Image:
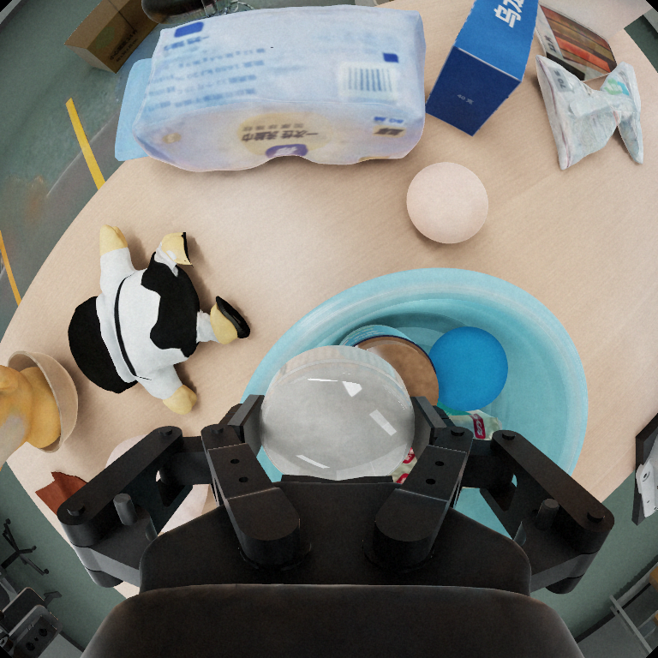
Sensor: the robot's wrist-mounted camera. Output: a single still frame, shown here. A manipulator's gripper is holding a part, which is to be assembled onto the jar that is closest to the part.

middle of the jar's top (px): (387, 396)
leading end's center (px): (337, 411)
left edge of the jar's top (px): (334, 407)
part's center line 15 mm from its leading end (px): (336, 429)
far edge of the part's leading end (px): (350, 462)
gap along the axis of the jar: 28 mm
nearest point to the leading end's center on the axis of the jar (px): (395, 416)
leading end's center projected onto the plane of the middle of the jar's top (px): (337, 392)
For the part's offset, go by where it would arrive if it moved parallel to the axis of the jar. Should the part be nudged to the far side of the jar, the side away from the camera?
Yes
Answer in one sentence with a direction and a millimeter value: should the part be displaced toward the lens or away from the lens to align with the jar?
It should be displaced 9 mm away from the lens.
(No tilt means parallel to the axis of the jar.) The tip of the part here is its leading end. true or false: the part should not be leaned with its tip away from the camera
false
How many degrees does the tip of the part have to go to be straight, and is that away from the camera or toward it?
11.2°, away from the camera
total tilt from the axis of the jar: 11.3°
